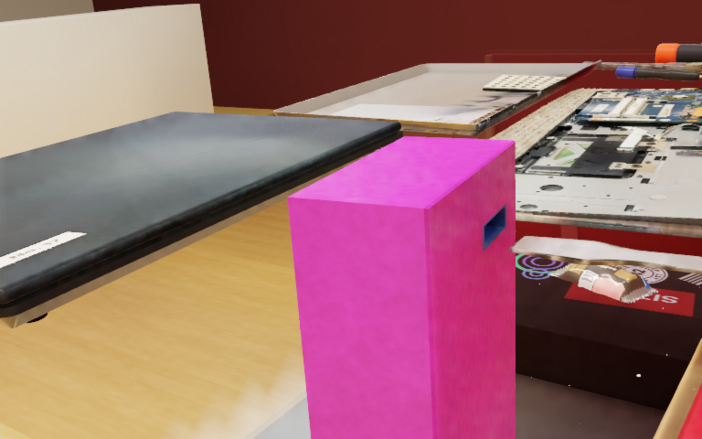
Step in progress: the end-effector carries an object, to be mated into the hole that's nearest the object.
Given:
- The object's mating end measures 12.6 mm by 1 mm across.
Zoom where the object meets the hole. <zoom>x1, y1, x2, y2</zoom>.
<zoom>332, 69, 702, 439</zoom>
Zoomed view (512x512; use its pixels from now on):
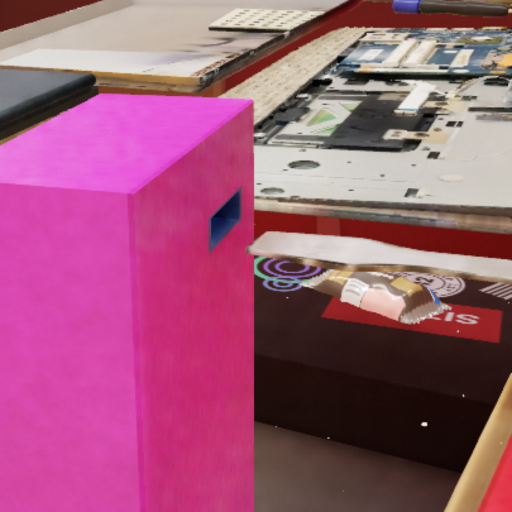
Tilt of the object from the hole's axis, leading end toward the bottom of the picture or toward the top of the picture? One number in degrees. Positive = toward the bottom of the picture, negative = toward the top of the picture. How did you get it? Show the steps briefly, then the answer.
Leading end at [251, 241]
30 mm back along its center line: [442, 263]
If it were straight, that would be at [442, 260]
The difference has a component of 2.6 px toward the bottom of the picture
At about 6.45 px/mm, that's 2.6 / 6.45 = 0.4 mm
Its tail end leans asin(0.4 / 30) = 1° that way, so its leading end points toward the top of the picture
Answer: -1
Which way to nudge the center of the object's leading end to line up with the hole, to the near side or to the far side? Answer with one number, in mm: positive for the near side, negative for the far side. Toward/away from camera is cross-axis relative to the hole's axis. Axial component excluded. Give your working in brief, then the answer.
Leading end at [251, 241], hole at [225, 218]
Gap along the axis ≈ 7.8 mm
Pushed straight in, it lands at [207, 237]
Its miss has a component of 16.8 px to the near side
Scale that way ≈ 1.67 px/mm
Offset = 16.8 / 1.67 = 10.1 mm
Answer: -10.1
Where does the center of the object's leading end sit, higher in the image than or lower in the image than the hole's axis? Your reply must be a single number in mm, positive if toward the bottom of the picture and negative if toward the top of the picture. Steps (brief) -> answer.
Leading end at [251, 241], hole at [225, 218]
Gap along the axis ≈ 7.8 mm
Pushed straight in, it lands at [207, 237]
Its miss has a component of 20.6 px toward the bottom of the picture
Scale that way ≈ 5.68 px/mm
Offset = 20.6 / 5.68 = 3.6 mm
Answer: 3.6
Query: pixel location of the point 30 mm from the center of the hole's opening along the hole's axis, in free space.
[400, 234]
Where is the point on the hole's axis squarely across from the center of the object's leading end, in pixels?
[268, 222]
